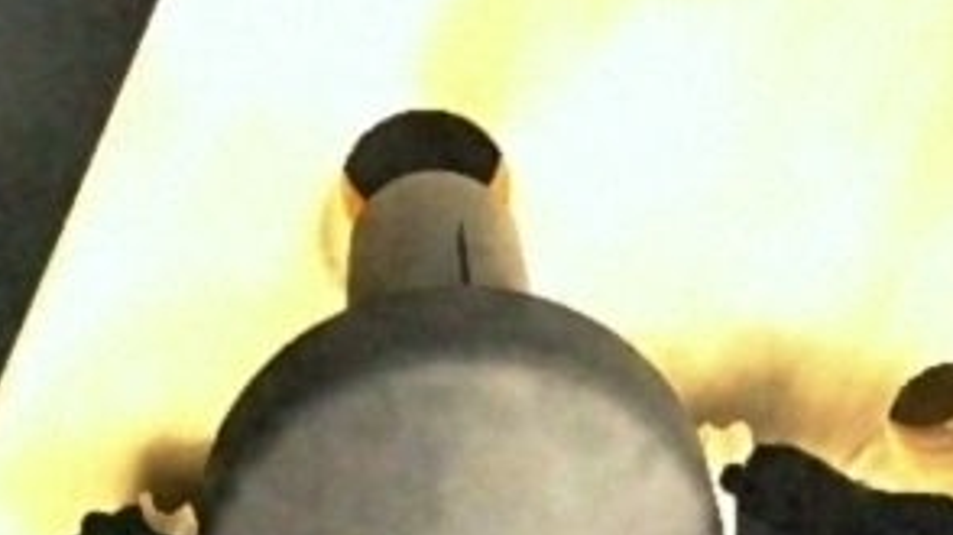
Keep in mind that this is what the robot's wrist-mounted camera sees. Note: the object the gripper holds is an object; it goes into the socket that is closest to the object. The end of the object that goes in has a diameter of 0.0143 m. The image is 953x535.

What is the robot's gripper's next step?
Move the object 2.3 mm away from the camera. Then guide it straight in.
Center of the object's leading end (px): (434, 249)
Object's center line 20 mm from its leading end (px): (442, 353)
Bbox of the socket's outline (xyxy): [339, 109, 510, 269]
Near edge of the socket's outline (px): (417, 109)
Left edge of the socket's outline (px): (339, 198)
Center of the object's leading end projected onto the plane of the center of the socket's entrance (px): (426, 165)
